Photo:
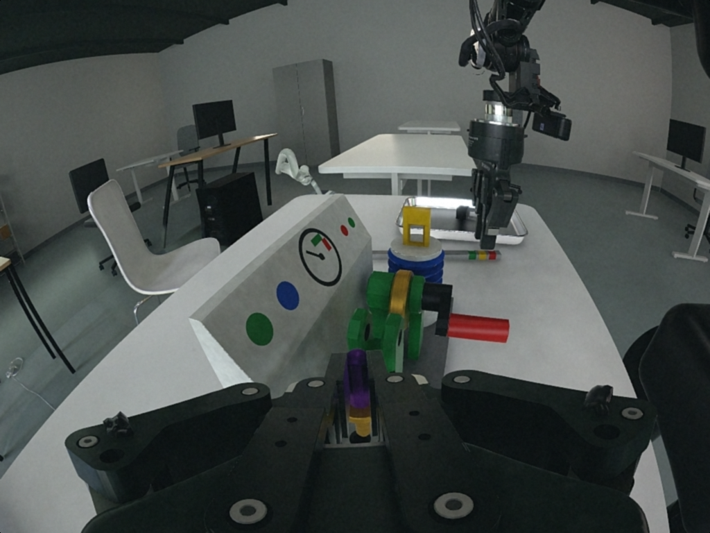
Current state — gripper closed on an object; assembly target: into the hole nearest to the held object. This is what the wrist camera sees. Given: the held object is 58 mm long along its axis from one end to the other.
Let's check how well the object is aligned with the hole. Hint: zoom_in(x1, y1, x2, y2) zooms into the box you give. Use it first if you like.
zoom_in(320, 380, 420, 480)
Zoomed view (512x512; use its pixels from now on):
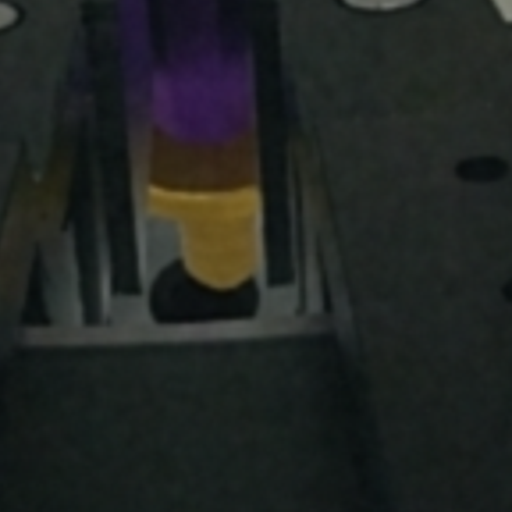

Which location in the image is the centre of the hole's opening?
(203, 298)

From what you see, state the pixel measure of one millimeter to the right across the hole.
8.9

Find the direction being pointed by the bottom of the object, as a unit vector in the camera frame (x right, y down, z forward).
[0.07, 0.92, 0.38]

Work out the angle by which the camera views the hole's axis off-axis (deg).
28

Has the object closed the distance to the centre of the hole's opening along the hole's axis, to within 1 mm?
No

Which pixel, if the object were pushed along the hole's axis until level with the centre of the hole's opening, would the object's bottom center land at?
(230, 331)

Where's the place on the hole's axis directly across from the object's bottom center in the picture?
(195, 237)

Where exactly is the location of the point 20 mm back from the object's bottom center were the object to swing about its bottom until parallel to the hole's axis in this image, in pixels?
(213, 174)

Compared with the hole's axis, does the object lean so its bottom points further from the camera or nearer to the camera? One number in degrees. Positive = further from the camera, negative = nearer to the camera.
-8

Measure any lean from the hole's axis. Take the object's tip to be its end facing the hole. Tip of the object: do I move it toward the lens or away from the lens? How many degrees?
Away from the lens, 8°

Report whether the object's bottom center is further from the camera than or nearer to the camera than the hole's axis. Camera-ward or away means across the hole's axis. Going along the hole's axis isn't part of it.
Nearer

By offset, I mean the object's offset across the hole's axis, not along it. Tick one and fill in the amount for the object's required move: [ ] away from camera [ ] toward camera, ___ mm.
Away from camera, 4.7 mm
